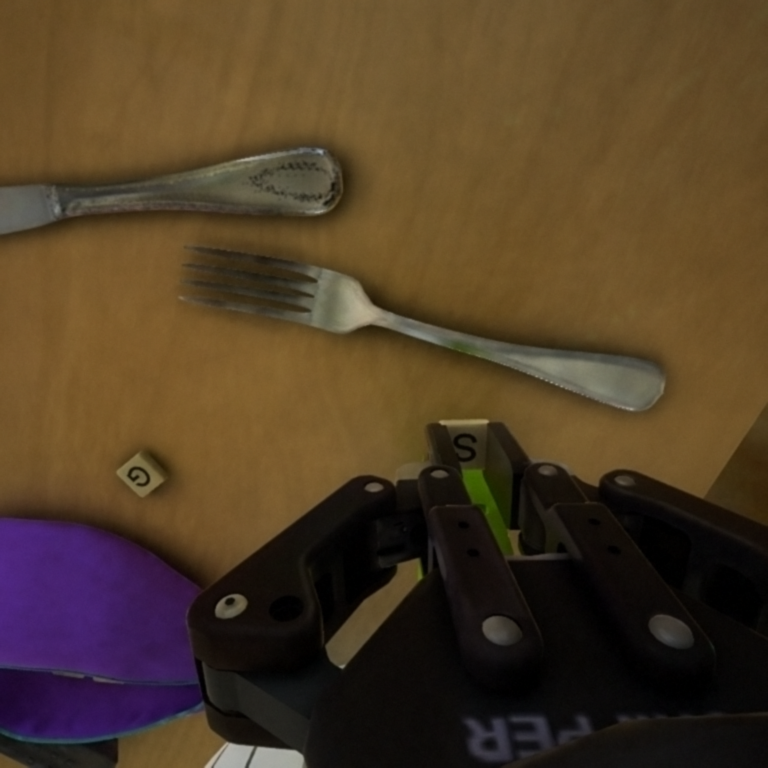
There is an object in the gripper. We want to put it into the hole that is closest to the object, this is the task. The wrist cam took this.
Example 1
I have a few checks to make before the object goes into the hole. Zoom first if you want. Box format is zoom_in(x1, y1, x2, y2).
zoom_in(380, 410, 570, 600)
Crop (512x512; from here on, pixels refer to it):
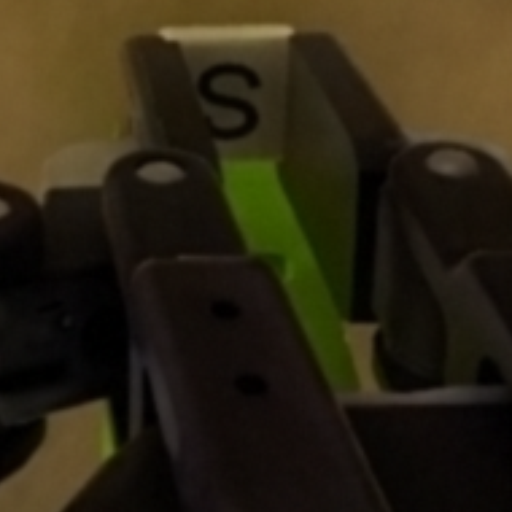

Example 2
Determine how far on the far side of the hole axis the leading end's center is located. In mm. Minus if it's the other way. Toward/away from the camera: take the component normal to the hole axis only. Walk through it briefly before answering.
Leading end at [222, 156], hole at [221, 260]
Gap along the axis ≈ 20.3 mm
Pushed straight in, it lands at [204, 281]
Its miss has a component of 24.1 px towards the camera
Scale that way ≈ 3.82 px/mm
Offset = 24.1 / 3.82 = 6.3 mm
Answer: -6.3

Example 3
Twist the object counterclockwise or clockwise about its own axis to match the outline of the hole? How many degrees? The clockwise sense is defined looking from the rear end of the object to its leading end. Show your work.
Across its leading end, its midline runs from [154, 158] to [289, 155]
Matched to the hole, that would run from [154, 154] to [290, 158]
So it's rolled about 6° counterclockwise
Answer: Clockwise, 6 deg

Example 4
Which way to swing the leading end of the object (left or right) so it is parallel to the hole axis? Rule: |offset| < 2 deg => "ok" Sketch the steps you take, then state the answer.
Leading end at [222, 156]
10 mm back along its center line: [225, 90]
If it were straight, that would be at [231, 91]
The difference has a component of 6.1 px left
At about 7.49 px/mm, that's 6.1 / 7.49 = 0.8 mm
Its rear end leans asin(0.8 / 10) = 5° that way, so its leading end points right
Answer: Left
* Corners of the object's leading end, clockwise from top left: [152, 149], [285, 146], [293, 163], [157, 166]
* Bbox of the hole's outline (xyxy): [151, 241, 294, 280]
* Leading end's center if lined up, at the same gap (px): [239, 138]
